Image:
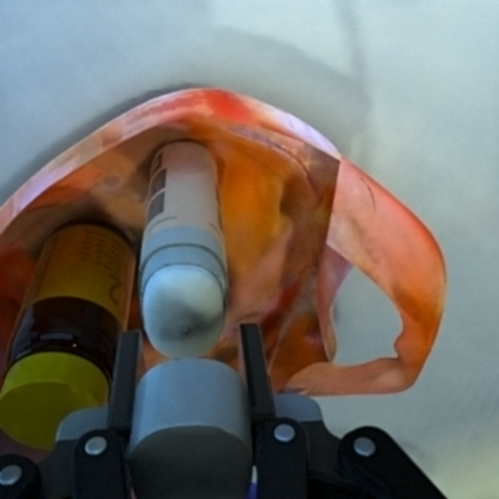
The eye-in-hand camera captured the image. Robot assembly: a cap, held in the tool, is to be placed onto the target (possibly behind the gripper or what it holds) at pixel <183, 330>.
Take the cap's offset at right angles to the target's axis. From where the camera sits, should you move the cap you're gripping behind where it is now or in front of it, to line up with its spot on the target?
In front

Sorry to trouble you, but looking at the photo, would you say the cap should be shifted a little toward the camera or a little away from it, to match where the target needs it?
toward

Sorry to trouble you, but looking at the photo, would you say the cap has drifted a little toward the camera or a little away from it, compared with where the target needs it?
away

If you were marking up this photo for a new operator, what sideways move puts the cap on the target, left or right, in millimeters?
Left, 2.9 mm
